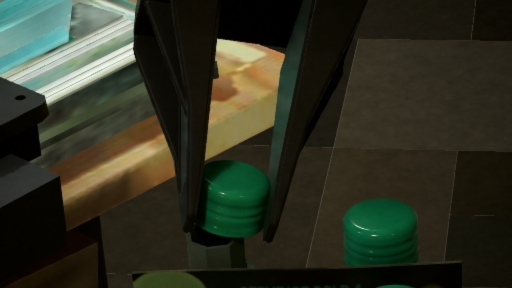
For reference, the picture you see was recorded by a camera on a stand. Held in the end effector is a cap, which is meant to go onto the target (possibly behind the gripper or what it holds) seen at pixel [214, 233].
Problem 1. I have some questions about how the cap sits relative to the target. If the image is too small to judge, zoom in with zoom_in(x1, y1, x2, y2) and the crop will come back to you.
zoom_in(130, 128, 290, 288)
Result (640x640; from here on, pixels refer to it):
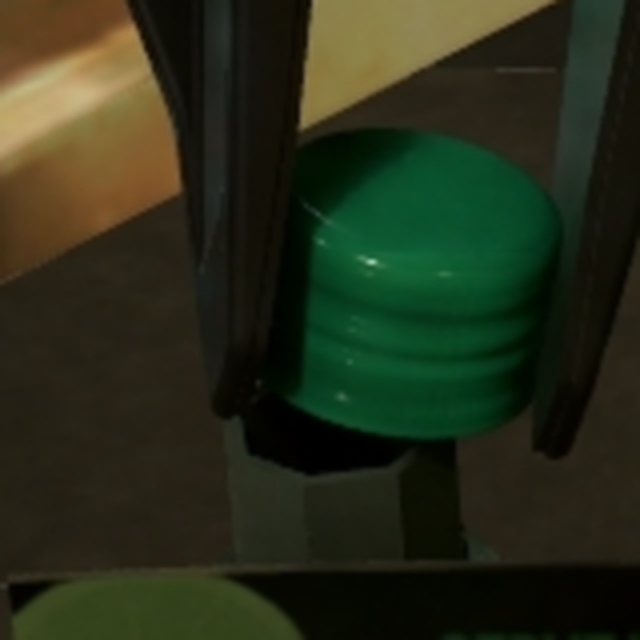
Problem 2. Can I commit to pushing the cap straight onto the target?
Not yet. Tilt the cap's upper end 14° left, pivoting on its leading end. Move the cap 4.5 mm left and 2.5 mm to the near side. Then slide it straight on.
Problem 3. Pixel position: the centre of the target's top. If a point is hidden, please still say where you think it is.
[338, 422]
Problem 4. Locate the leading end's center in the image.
[387, 362]
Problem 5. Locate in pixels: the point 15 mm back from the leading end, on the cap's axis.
[417, 208]
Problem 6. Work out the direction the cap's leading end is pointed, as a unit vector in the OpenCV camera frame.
[-0.17, 0.88, 0.45]
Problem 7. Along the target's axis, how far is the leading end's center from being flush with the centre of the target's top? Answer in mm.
3.9 mm
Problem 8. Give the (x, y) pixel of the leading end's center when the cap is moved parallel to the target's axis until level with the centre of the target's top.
[390, 402]
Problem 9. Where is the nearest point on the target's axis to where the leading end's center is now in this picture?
[334, 382]
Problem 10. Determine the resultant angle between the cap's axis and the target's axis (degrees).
14°
